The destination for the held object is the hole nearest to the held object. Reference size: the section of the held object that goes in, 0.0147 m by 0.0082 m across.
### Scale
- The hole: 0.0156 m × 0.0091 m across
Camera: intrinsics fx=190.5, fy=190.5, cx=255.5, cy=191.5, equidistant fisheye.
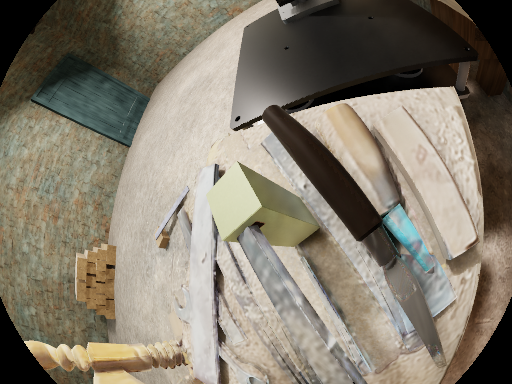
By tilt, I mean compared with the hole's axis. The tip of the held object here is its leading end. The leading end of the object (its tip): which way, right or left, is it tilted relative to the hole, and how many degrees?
Left, 5°
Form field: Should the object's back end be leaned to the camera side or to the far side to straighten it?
The back end should be leaned 2° to the camera side.
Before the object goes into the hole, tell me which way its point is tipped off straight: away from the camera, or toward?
Toward
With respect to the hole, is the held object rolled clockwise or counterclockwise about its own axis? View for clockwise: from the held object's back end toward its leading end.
counterclockwise
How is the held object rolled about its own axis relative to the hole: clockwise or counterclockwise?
counterclockwise
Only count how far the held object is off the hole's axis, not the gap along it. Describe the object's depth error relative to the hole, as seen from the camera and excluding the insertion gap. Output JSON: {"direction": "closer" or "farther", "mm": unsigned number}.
{"direction": "closer", "mm": 3.5}
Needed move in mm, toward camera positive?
-3.5 mm
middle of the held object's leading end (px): [246, 230]
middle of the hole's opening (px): [251, 230]
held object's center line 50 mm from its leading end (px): [292, 306]
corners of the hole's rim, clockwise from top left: [238, 236], [256, 221], [265, 223], [247, 237]
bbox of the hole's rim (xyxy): [238, 221, 265, 237]
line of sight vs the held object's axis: 66°
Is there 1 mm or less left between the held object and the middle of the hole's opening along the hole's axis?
yes
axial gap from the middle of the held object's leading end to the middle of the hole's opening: 0.7 mm
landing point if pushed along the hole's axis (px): [245, 230]
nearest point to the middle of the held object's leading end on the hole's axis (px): [252, 231]
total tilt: 5°
